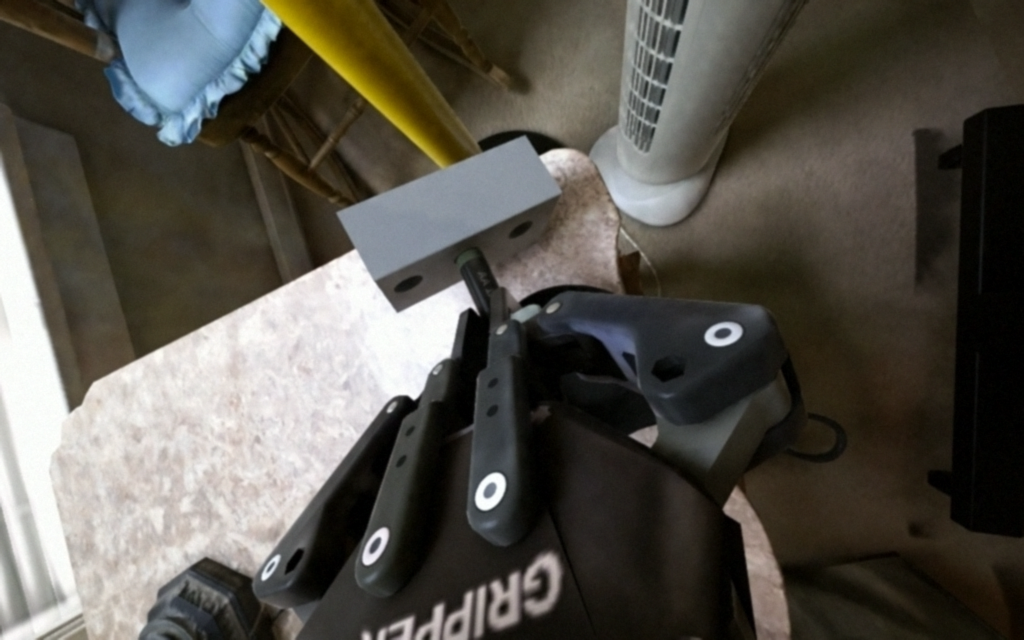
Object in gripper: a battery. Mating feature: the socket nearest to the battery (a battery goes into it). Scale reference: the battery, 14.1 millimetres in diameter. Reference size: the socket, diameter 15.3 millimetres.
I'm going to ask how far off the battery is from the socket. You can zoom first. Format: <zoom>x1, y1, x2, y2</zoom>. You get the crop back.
<zoom>440, 220, 540, 320</zoom>
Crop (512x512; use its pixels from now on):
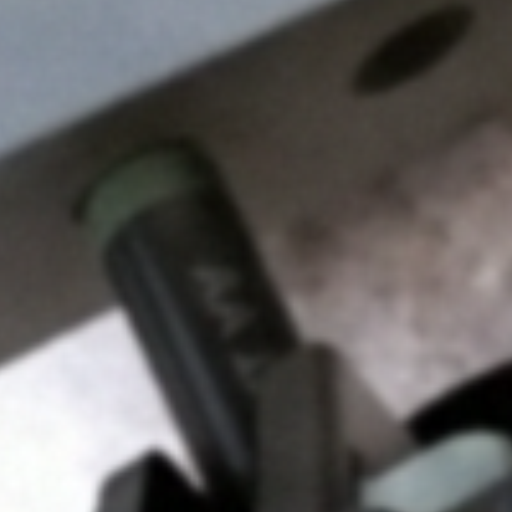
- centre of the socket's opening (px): (139, 183)
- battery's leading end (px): (148, 186)
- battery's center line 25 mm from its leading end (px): (247, 398)
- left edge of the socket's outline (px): (73, 222)
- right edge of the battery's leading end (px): (213, 153)
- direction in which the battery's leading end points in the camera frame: [-0.41, -0.84, 0.37]
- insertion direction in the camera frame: [-0.51, -0.85, 0.13]
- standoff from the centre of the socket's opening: 3.6 mm
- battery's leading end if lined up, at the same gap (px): (156, 214)
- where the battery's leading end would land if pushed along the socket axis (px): (129, 155)
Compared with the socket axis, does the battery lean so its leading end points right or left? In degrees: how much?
right, 5 deg
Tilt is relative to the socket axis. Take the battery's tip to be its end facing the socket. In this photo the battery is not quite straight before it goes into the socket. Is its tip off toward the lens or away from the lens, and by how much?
Away from the lens, 14°
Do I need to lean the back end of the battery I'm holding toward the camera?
No.
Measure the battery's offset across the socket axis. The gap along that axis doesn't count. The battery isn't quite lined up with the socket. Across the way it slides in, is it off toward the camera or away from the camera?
toward
